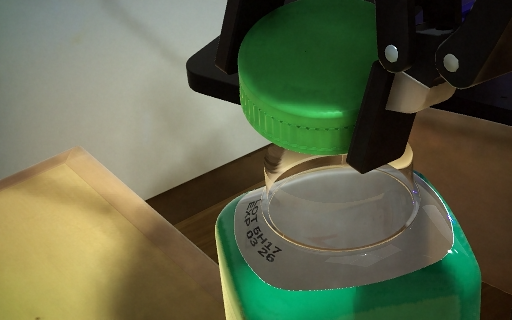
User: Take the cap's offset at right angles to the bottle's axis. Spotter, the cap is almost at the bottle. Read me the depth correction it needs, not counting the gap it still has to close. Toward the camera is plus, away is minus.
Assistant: +1 mm
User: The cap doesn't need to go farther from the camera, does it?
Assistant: No, it doesn't.
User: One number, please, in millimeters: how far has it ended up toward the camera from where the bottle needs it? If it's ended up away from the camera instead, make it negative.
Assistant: -1 mm
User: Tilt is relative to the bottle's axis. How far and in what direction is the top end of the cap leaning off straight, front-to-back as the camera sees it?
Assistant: 12° toward the camera
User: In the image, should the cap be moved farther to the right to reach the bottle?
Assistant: Yes
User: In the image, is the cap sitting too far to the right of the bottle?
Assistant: No
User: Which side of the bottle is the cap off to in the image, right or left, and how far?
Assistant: Left, 2 mm
